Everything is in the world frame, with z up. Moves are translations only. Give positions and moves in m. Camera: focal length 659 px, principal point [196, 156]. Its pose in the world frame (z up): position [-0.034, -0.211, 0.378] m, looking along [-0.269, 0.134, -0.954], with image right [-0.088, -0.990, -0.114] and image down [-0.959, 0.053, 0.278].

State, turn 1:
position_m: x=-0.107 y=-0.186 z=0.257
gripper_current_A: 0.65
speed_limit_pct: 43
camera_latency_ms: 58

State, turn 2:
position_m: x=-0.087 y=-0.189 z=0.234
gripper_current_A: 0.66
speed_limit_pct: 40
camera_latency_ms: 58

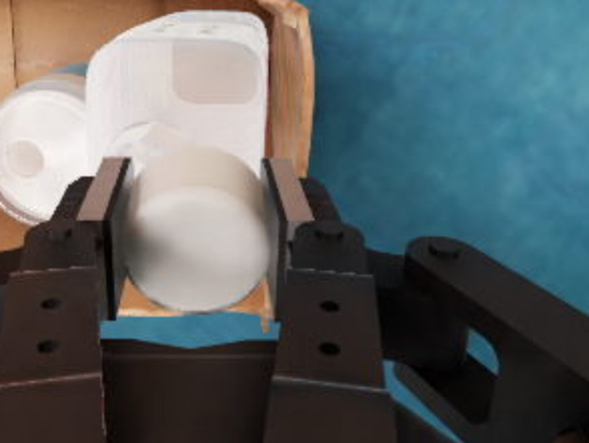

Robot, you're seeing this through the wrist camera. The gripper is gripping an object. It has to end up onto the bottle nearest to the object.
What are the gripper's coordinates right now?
x=-0.087 y=-0.189 z=0.234
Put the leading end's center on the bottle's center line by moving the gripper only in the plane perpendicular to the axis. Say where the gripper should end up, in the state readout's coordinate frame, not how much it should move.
x=-0.084 y=-0.176 z=0.234
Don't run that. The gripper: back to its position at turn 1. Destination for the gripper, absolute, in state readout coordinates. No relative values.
x=-0.107 y=-0.186 z=0.257
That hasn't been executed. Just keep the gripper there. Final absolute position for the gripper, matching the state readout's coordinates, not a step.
x=-0.087 y=-0.189 z=0.234
